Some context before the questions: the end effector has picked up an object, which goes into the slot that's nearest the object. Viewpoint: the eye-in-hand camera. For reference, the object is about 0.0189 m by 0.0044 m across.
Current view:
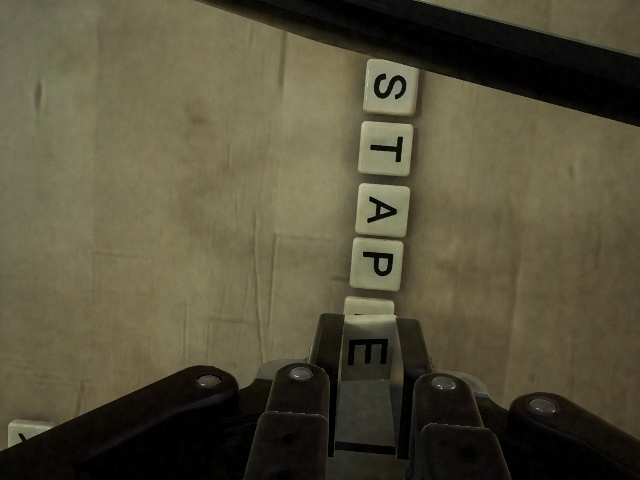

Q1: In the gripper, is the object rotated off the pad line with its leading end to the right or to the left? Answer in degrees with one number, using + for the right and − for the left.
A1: 0

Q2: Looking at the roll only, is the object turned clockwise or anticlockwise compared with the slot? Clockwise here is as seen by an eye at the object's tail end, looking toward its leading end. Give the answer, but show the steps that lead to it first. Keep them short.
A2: Across its leading end, its midline runs from (330, 379) to (394, 376)
Matched to the slot, that would run from (330, 375) to (395, 380)
So it's rolled about 12° anticlockwise
Answer: Anticlockwise

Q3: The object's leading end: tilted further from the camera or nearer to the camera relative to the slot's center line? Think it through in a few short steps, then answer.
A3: If it were straight, the object would be seen about 69° from end-on
It's seen about 60° from end-on
Its tail end leans 69 - 60 = 9° nearer to the camera, so its leading end points further from the camera
Answer: Further

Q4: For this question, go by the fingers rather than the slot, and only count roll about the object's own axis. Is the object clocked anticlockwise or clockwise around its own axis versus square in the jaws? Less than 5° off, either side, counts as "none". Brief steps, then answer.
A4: Across its leading end, its midline runs from (330, 379) to (394, 376)
Square in the fingers, that would run from (330, 375) to (395, 380)
So it's rolled about 13° anticlockwise
Answer: Anticlockwise

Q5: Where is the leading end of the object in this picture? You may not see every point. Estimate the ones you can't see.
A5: (362, 377)

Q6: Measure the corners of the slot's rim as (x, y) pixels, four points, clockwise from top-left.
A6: (333, 440), (398, 447), (400, 455), (332, 449)

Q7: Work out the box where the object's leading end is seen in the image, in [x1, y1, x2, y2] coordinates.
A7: [330, 372, 395, 382]

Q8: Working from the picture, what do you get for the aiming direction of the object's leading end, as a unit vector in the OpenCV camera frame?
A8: [-0.05, 0.96, 0.29]

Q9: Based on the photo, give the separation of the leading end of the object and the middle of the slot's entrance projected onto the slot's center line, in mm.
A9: 21.4 mm

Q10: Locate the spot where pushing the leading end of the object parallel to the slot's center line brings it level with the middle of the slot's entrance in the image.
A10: (356, 447)
